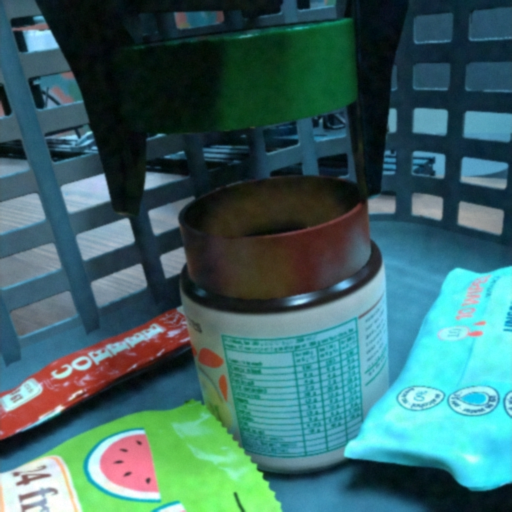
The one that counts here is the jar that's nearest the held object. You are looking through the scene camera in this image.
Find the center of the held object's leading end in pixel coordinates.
(240, 108)

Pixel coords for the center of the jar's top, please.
(271, 202)

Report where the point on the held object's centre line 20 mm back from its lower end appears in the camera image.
(231, 34)

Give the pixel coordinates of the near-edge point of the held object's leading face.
(241, 129)

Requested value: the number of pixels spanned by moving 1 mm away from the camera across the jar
1.0

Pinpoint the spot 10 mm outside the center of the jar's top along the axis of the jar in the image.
(267, 171)

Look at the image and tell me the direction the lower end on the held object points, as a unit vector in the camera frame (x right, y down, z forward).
[0.12, 0.91, 0.39]

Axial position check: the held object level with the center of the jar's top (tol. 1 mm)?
No

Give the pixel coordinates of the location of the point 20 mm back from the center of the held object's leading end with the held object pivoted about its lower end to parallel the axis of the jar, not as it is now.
(230, 34)

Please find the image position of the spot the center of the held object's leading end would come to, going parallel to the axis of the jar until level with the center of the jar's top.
(254, 206)
